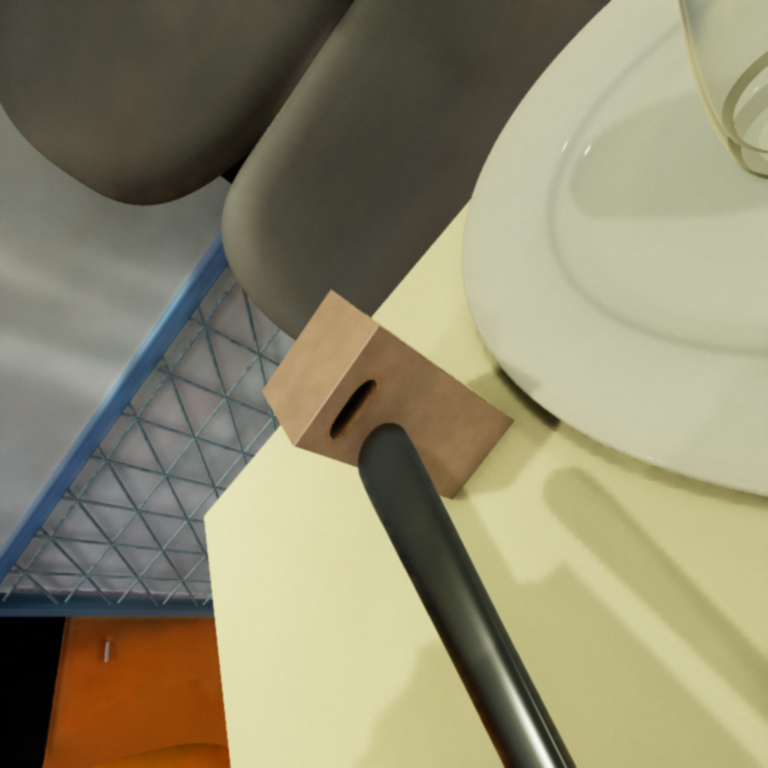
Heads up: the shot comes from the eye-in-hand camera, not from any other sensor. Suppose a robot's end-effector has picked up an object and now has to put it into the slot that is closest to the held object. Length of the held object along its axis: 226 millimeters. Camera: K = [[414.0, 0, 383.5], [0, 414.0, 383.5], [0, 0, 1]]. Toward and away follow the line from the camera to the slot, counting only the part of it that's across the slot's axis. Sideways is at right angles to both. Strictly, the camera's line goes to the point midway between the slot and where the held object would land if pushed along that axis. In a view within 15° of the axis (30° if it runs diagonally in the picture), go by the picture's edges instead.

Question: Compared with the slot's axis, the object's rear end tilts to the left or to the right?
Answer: Left
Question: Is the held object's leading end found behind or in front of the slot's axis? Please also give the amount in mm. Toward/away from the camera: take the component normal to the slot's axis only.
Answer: 2 mm behind
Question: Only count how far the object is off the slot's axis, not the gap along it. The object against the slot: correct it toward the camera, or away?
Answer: toward the camera
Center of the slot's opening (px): [353, 409]
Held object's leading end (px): [371, 432]
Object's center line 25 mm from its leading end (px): [400, 490]
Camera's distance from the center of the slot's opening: 14.0 cm
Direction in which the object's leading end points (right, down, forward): [-0.35, -0.53, 0.77]
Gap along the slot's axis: 12 mm
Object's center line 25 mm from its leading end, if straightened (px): [414, 483]
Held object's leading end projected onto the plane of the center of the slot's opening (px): [354, 413]
